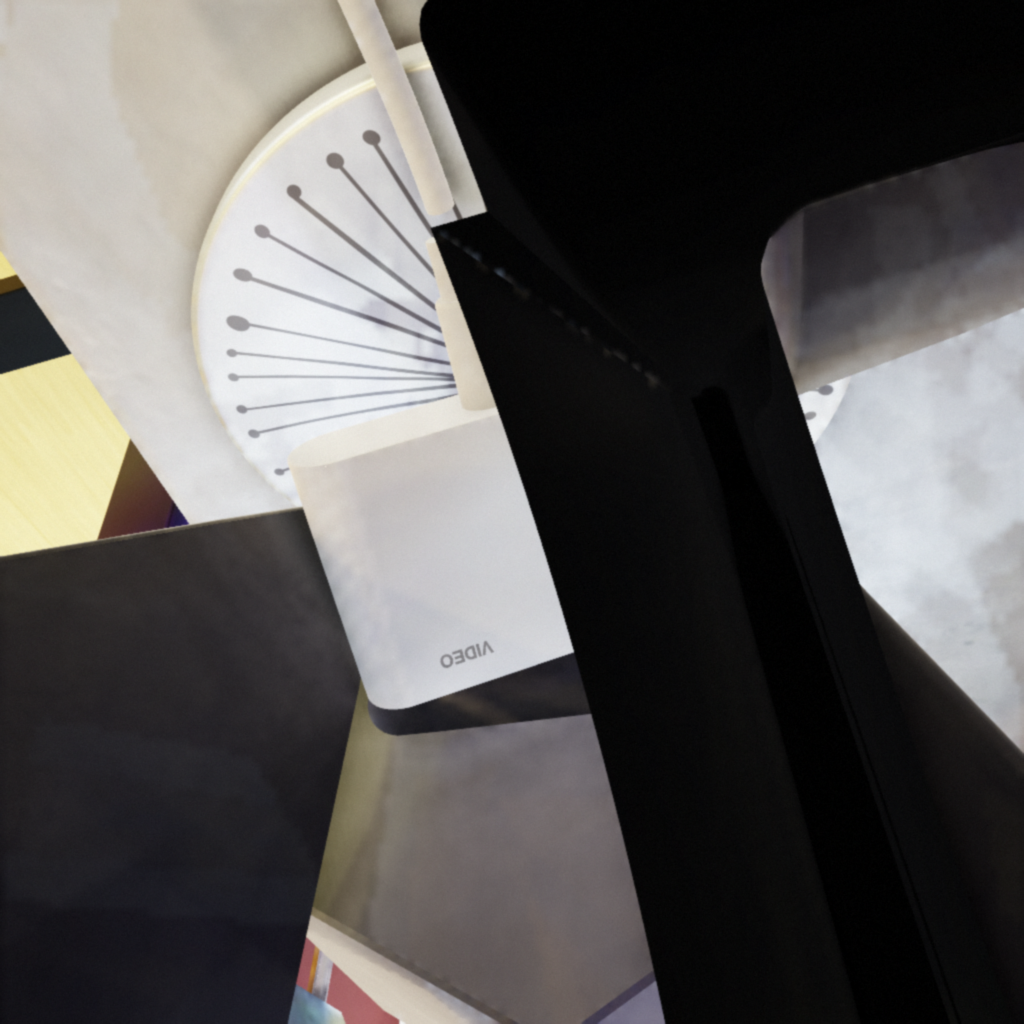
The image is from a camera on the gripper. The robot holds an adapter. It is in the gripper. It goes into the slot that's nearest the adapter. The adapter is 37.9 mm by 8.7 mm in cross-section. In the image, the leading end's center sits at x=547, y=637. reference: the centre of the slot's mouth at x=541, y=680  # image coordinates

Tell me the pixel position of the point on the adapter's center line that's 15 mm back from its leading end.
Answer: x=515, y=507

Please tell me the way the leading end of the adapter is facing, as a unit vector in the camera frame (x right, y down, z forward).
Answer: [0.22, 0.88, 0.41]

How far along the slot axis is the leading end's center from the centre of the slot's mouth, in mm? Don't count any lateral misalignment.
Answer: 6.7 mm

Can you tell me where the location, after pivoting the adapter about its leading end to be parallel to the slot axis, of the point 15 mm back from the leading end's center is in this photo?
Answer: x=517, y=545

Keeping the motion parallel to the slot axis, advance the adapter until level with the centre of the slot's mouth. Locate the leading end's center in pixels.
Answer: x=558, y=672

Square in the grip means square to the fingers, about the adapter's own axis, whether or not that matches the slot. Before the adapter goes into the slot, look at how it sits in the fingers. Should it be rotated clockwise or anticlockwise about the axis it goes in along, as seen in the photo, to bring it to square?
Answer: It should be rotated clockwise.

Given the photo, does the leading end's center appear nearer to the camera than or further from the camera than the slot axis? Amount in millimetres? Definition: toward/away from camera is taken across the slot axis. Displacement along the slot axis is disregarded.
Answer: 0.2 mm further

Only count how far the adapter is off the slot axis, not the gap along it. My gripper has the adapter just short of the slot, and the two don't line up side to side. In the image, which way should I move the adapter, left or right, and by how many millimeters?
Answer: Left, 2.0 mm

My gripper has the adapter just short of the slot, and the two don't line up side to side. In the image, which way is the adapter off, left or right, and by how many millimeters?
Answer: Right, 2.0 mm

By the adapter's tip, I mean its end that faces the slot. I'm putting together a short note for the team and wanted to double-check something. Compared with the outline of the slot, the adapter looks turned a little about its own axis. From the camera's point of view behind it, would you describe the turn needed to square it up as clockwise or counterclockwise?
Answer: Clockwise

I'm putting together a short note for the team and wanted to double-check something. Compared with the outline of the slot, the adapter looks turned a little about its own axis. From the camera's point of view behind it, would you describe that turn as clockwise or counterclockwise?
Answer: Counterclockwise

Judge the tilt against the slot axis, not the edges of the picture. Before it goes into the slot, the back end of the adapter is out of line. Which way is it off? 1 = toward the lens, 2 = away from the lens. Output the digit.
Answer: 2

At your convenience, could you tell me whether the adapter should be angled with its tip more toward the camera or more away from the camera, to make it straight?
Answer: Away
